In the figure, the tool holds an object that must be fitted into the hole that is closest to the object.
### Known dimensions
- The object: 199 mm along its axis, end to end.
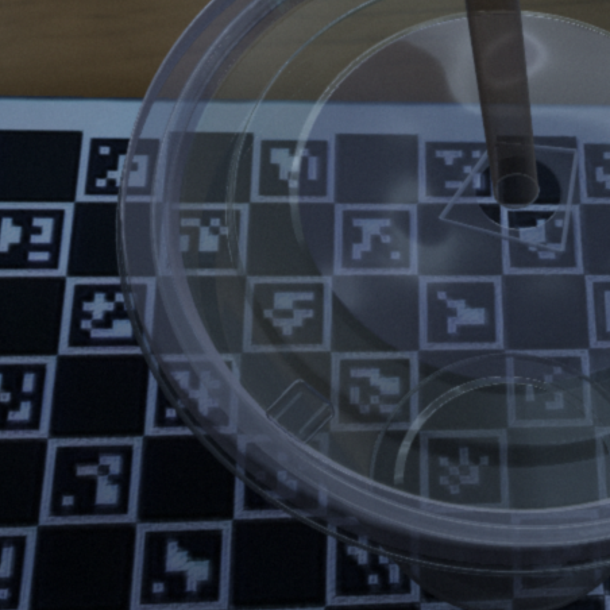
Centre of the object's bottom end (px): (516, 191)
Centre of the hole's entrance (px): (516, 198)
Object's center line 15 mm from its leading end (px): (505, 104)
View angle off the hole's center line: 34 degrees
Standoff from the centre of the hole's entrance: 1.3 mm
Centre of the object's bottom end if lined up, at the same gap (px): (516, 193)
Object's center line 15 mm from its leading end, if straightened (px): (520, 118)
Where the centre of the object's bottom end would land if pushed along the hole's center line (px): (515, 197)

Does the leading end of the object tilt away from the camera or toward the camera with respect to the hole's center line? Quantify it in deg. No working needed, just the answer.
Toward, 8 degrees

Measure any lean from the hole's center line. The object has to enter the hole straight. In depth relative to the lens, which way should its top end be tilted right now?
Toward the lens

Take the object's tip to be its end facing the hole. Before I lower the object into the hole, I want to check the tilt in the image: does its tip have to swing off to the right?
No

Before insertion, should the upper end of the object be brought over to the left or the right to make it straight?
right

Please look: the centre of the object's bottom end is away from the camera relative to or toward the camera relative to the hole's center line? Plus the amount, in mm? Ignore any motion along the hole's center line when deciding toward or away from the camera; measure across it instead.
Away, 0.2 mm
